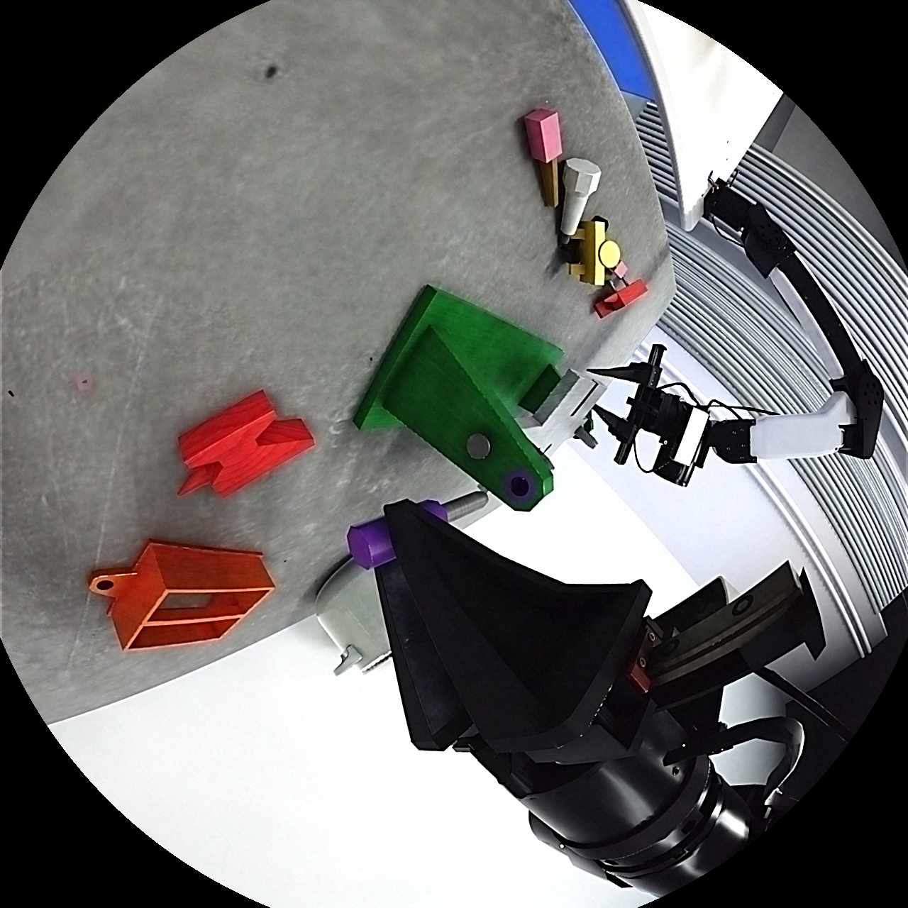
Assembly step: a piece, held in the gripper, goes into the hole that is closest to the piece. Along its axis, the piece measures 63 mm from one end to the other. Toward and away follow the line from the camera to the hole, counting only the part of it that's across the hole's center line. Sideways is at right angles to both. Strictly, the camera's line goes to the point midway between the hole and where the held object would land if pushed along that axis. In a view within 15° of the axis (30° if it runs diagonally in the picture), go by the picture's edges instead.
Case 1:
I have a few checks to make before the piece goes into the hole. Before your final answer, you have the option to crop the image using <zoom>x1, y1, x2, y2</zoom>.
<zoom>440, 430, 550, 540</zoom>
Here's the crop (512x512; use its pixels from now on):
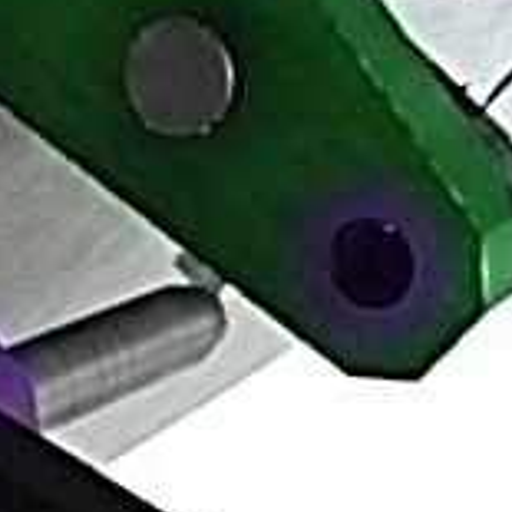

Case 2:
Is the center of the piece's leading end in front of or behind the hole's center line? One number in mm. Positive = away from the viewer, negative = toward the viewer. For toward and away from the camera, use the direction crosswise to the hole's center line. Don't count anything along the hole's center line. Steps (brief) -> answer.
Leading end at (204, 315), hole at (371, 263)
Gap along the axis ≈ 31.4 mm
Pushed straight in, it lands at (348, 247)
Its miss has a component of 13.3 px away from the viewer
Scale that way ≈ 8.04 px/mm
Offset = 13.3 / 8.04 = 1.7 mm
Answer: 1.7

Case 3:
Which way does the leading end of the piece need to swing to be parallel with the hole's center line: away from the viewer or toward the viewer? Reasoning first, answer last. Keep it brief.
Leading end at (204, 315)
20 mm back along its center line: (57, 377)
If it were straight, that would be at (81, 371)
The difference has a component of 25.9 px away from the viewer
At about 9.25 px/mm, that's 25.9 / 9.25 = 2.8 mm
Its back end leans asin(2.8 / 20) = 8° that way, so its leading end points toward the viewer
Answer: away

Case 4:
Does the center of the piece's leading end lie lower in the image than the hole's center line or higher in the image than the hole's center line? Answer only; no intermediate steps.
higher
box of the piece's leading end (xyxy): [176, 281, 232, 349]
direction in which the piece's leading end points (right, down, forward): [0.68, -0.17, 0.71]
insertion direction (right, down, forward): [0.58, -0.13, 0.80]
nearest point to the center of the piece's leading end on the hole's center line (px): (229, 334)
